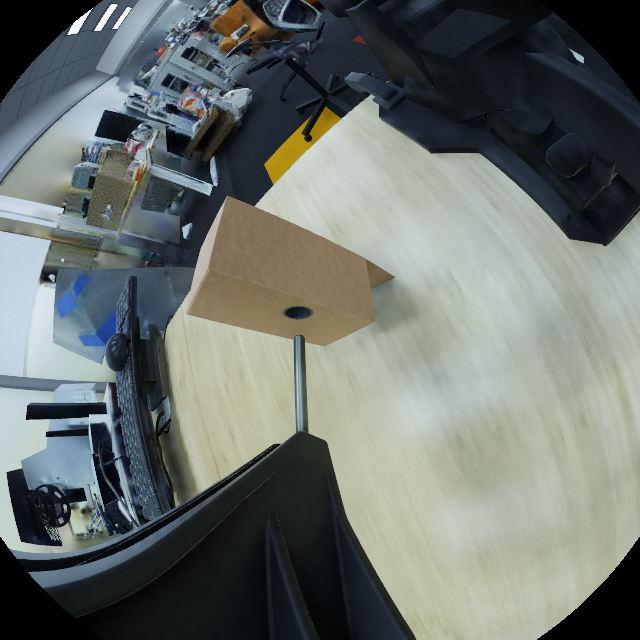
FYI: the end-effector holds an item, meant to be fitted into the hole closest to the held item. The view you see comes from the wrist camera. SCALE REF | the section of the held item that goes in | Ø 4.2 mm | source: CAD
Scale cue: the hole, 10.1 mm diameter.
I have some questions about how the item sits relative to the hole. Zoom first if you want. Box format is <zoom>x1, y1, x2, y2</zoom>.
<zoom>210, 270, 380, 440</zoom>
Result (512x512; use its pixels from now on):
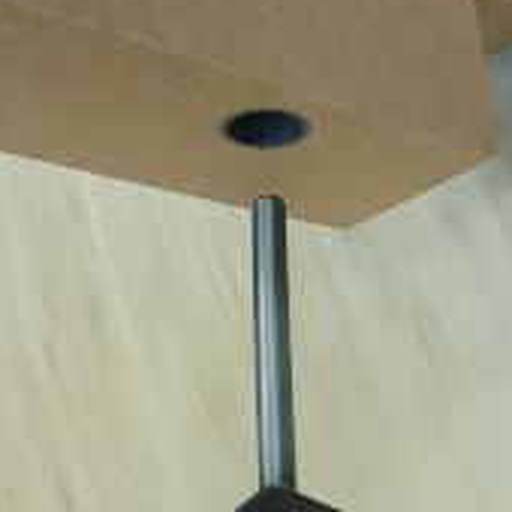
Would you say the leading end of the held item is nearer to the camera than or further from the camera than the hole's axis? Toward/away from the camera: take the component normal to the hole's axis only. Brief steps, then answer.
Leading end at [268, 199], hole at [265, 129]
Gap along the axis ≈ 11.3 mm
Pushed straight in, it lands at [267, 118]
Its miss has a component of 11.2 px nearer to the camera
Scale that way ≈ 3.53 px/mm
Offset = 11.2 / 3.53 = 3.2 mm
Answer: Nearer
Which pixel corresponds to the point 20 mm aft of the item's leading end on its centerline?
[273, 360]
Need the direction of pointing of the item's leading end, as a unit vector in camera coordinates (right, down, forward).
[-0.05, -0.90, 0.44]
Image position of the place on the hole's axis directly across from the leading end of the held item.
[266, 209]
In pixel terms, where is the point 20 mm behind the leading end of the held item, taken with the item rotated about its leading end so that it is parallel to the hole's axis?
[271, 361]
